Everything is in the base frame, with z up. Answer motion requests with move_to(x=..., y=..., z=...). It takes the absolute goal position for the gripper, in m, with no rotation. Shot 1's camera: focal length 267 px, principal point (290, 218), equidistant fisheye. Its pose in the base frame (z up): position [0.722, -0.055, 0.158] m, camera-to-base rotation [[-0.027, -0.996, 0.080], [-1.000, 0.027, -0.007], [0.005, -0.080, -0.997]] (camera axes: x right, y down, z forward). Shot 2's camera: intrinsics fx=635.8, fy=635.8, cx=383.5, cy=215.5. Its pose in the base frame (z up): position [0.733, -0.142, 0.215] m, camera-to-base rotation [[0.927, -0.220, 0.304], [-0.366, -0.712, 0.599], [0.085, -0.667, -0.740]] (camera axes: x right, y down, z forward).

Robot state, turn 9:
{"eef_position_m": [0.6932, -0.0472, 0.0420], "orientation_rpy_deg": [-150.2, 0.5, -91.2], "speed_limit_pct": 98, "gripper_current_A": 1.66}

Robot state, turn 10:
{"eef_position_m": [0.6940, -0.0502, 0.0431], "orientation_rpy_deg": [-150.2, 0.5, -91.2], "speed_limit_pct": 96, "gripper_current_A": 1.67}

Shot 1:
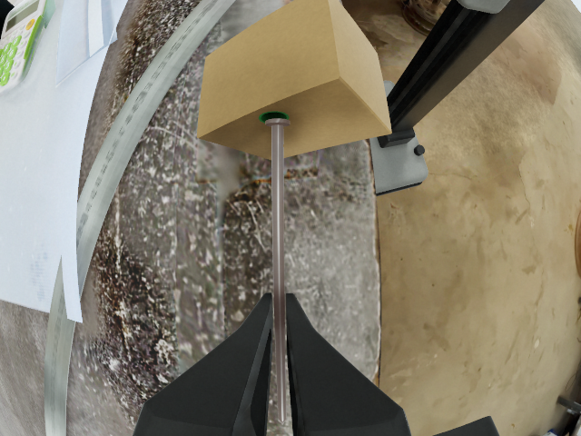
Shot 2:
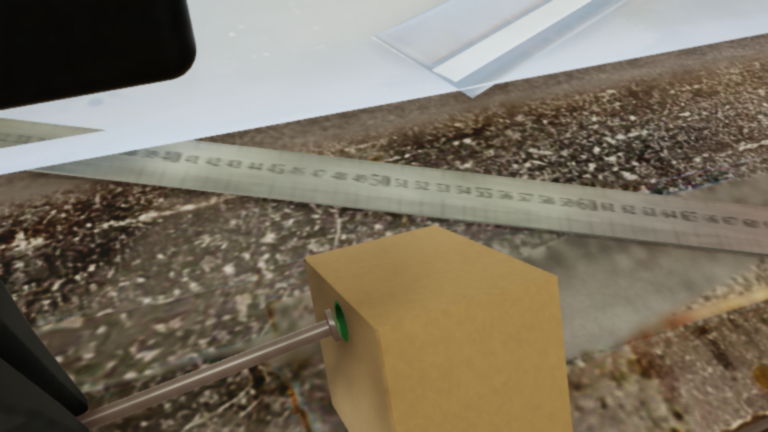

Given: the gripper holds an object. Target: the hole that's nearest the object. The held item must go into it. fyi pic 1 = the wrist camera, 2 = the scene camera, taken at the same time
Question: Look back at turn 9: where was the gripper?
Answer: [0.6932, -0.0472, 0.0420]

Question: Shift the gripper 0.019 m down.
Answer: move_to(x=0.6940, y=-0.0502, z=0.0241)

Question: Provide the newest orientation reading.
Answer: [-150.2, 0.5, -91.2]
